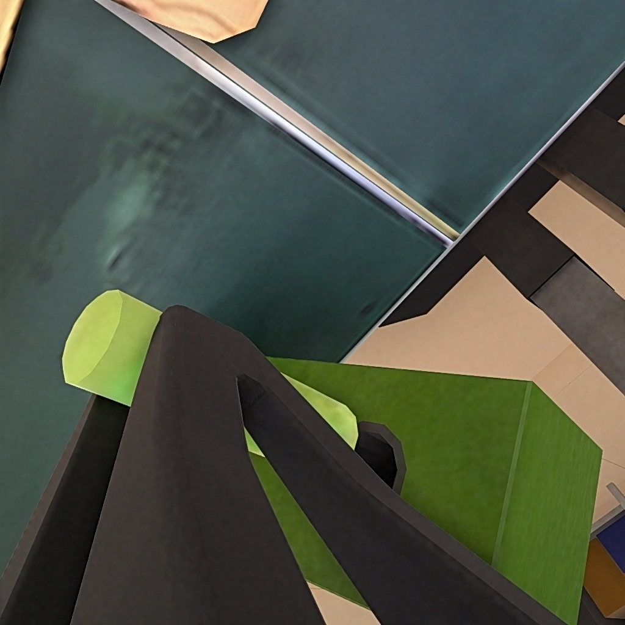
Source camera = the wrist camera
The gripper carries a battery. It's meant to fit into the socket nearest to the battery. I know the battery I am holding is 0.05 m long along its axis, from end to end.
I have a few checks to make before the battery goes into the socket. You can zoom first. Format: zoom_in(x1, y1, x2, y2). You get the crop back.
zoom_in(220, 340, 460, 580)
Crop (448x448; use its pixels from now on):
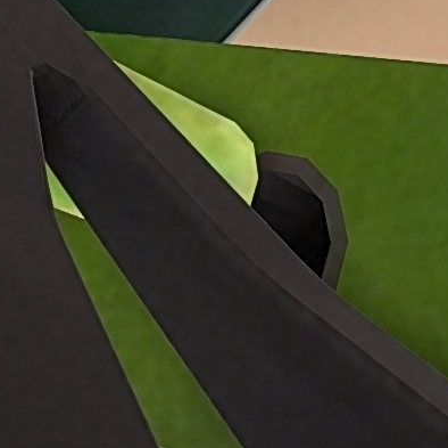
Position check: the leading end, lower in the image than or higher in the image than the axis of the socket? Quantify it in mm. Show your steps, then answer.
Leading end at (209, 189), socket at (260, 247)
Gap along the axis ≈ 11.1 mm
Pushed straight in, it lands at (271, 219)
Its miss has a component of 30.7 px up in the image
Scale that way ≈ 9.67 px/mm
Offset = 30.7 / 9.67 = 3.2 mm
=> 3.2 mm higher
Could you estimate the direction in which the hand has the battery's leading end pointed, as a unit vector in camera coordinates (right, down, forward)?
[0.67, 0.42, 0.60]
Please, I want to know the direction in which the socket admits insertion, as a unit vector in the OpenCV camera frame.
[0.61, 0.43, 0.66]
